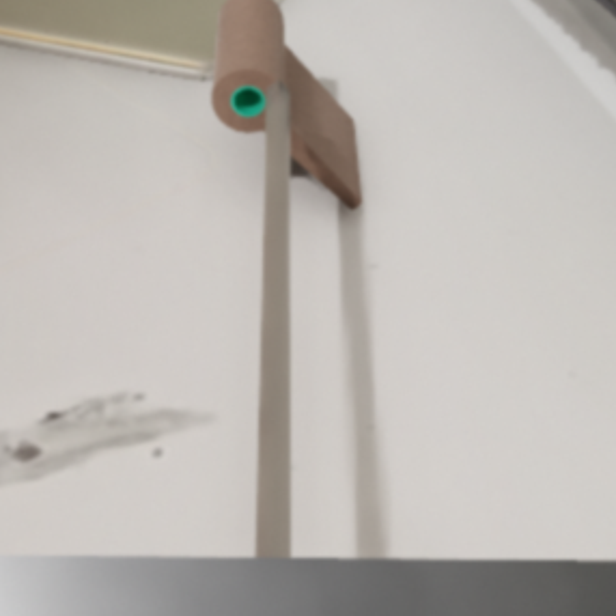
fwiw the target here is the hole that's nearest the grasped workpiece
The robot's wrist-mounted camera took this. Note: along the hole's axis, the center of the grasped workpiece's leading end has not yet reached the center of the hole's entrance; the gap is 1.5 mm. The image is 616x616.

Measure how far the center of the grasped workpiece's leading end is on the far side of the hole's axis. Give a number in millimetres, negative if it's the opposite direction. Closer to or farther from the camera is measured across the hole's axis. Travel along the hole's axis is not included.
-6.0
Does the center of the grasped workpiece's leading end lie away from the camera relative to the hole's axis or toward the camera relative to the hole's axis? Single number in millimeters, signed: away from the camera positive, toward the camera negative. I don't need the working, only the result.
-6.0
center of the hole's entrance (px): (248, 101)
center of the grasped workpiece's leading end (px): (278, 80)
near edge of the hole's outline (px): (248, 88)
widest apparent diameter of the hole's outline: 29 px
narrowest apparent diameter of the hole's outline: 25 px
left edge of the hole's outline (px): (233, 101)
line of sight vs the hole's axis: 29 degrees
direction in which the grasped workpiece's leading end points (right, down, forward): [-0.05, -0.63, 0.77]
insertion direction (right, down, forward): [-0.06, -0.63, 0.77]
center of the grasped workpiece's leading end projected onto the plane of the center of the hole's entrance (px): (278, 77)
